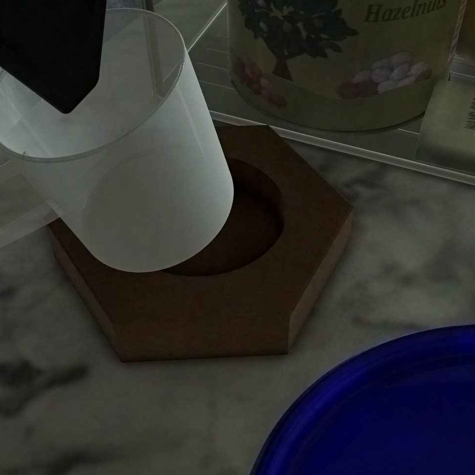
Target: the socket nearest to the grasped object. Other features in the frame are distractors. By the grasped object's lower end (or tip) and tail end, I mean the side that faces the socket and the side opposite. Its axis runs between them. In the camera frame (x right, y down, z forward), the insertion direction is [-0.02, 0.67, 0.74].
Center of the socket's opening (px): (200, 210)
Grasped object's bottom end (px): (157, 207)
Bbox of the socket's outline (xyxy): [114, 154, 286, 276]
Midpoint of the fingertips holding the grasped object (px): (75, 89)
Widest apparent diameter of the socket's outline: 172 px
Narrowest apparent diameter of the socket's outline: 121 px
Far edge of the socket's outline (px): (193, 154)
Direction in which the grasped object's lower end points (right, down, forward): [0.21, 0.54, 0.81]
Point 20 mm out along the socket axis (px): (197, 158)
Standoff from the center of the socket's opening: 8 mm
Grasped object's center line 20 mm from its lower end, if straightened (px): (150, 151)
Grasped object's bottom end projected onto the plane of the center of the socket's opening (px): (160, 228)
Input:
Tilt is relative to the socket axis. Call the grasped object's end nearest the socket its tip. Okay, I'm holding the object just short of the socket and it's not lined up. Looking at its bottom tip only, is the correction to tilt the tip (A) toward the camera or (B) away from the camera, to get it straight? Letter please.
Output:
A
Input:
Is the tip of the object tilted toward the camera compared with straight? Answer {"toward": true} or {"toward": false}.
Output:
{"toward": false}
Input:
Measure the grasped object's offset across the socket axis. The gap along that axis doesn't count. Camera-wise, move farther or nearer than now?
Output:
Farther
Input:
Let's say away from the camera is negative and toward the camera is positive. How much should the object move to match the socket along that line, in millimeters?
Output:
-5 mm
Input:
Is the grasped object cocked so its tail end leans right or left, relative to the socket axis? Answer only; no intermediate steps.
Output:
Left
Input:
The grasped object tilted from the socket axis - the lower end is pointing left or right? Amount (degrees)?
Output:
14 deg right
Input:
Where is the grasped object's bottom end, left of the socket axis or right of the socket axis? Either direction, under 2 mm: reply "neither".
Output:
Left
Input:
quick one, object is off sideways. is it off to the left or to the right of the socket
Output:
to the left
